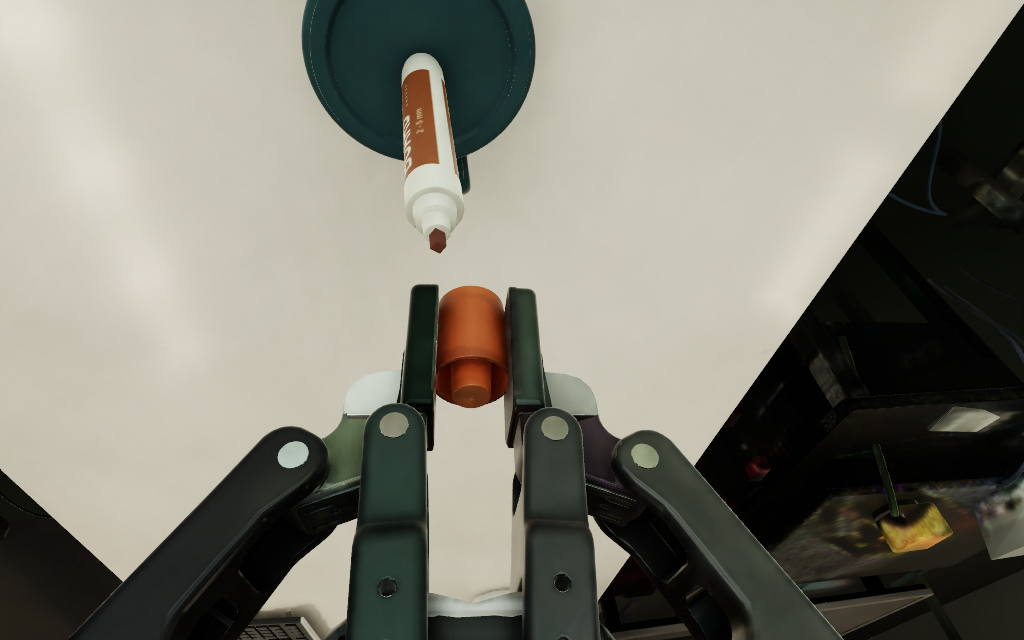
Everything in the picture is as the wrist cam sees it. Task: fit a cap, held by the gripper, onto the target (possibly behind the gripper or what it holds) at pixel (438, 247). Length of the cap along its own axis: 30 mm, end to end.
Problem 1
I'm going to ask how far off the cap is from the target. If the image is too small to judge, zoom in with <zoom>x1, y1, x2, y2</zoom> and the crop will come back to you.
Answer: <zoom>350, 230, 600, 480</zoom>
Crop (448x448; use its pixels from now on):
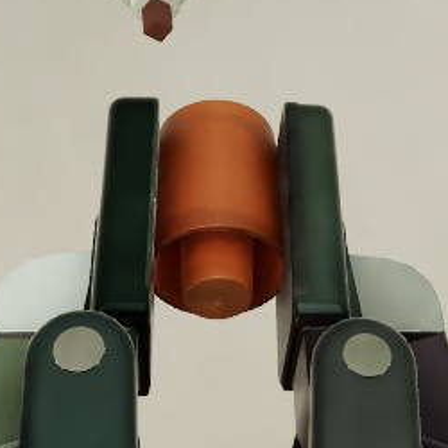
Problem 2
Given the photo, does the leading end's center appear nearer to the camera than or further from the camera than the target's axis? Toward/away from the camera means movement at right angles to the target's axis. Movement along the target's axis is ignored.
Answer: further
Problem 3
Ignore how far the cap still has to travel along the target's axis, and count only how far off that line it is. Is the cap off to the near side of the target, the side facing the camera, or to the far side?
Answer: far
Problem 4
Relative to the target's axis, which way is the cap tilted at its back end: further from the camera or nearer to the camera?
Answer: nearer
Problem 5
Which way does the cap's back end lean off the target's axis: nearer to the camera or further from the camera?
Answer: nearer
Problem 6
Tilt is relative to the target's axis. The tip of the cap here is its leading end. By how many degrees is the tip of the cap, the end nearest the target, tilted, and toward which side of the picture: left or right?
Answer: 5.1° to the right
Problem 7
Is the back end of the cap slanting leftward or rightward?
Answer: It slants leftward.
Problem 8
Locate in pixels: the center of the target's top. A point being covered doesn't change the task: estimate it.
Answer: [158, 32]
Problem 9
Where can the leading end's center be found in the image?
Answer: [216, 142]
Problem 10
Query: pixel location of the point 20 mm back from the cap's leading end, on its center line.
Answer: [217, 241]
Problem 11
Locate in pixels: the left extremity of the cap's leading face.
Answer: [156, 145]
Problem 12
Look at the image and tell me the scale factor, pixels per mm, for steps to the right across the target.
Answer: 6.4
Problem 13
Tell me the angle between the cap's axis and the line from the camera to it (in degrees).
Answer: 43.5
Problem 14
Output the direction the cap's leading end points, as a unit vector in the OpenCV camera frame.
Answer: [-0.06, -0.70, 0.71]
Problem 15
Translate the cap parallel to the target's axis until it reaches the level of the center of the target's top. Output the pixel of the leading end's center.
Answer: [206, 70]
